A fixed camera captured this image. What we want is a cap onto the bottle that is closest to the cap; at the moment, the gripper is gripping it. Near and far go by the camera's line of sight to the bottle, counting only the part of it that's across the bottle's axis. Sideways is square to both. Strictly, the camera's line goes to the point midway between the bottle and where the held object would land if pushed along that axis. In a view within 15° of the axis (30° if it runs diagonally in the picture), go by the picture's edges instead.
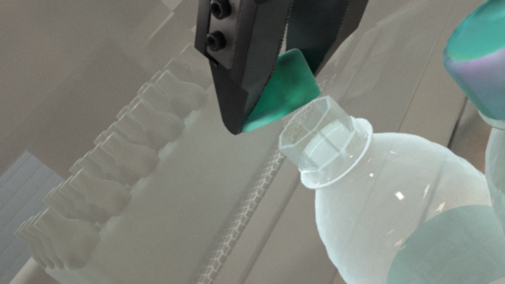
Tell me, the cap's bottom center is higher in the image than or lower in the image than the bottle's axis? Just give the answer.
lower
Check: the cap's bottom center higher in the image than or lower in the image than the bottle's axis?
lower
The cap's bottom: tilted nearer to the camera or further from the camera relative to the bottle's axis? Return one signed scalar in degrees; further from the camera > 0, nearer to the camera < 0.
-12
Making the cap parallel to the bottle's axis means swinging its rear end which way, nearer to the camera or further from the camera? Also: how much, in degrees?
12° nearer
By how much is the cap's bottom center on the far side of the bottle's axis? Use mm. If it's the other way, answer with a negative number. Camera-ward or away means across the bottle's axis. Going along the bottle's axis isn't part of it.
+1
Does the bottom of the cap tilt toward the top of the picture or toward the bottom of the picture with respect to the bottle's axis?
down
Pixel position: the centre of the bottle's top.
[303, 121]
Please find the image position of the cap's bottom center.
[281, 113]
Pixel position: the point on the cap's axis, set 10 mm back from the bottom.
[268, 86]
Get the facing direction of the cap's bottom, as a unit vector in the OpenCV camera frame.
[0.45, 0.89, 0.12]
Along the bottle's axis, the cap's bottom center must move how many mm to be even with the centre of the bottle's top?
8 mm
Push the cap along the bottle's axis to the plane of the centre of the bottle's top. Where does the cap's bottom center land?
[296, 127]
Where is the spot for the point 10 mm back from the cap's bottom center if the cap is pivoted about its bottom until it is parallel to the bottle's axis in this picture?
[260, 93]
